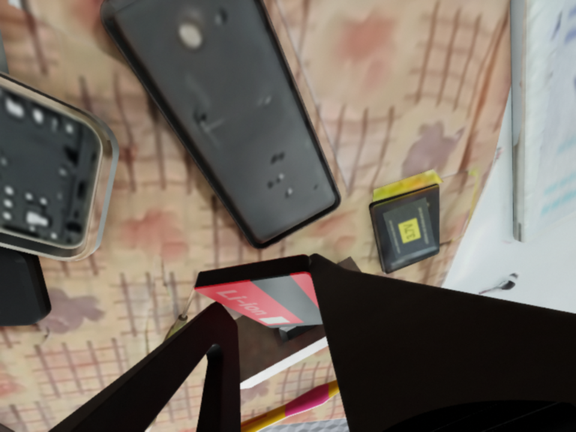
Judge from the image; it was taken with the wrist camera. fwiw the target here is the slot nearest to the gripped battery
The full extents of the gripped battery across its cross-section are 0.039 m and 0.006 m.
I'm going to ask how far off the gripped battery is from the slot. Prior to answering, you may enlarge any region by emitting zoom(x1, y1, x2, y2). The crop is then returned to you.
zoom(210, 230, 380, 400)
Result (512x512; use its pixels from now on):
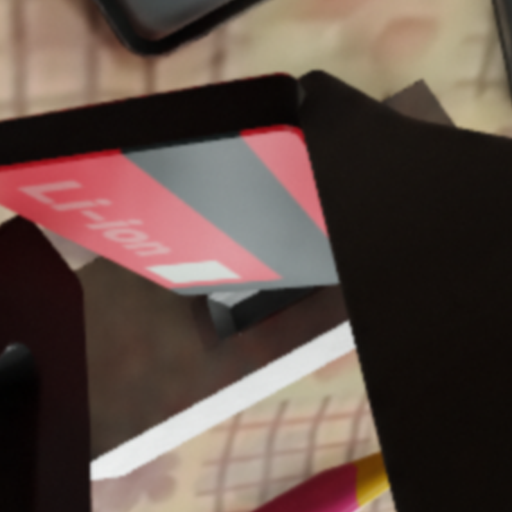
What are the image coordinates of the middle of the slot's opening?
[308, 266]
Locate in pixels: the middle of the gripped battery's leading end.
[284, 269]
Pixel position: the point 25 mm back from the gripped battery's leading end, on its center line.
[237, 230]
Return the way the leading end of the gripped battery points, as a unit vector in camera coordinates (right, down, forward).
[0.34, 0.59, 0.74]
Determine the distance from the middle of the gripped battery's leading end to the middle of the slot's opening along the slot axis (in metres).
0.0078
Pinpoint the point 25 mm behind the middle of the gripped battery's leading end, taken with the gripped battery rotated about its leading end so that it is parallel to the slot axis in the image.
[240, 236]
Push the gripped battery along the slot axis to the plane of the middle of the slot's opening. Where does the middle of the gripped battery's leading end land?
[295, 277]
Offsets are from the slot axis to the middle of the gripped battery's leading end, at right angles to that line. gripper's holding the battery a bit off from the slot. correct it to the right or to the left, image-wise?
to the right
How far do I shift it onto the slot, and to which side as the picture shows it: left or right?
2.6 mm to the right
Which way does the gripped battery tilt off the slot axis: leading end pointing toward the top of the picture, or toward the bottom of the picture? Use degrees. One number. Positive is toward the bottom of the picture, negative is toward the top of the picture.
2
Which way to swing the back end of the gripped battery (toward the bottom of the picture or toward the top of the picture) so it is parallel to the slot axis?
down
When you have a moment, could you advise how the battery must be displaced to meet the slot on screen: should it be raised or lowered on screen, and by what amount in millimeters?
Raised, 1.7 mm
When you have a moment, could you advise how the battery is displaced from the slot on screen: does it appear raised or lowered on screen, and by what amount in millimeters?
Lowered, 1.7 mm
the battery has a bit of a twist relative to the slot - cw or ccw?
cw
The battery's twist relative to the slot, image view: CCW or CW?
CW
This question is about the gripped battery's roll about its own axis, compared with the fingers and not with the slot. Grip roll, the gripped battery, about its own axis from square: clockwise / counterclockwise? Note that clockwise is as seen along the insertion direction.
clockwise
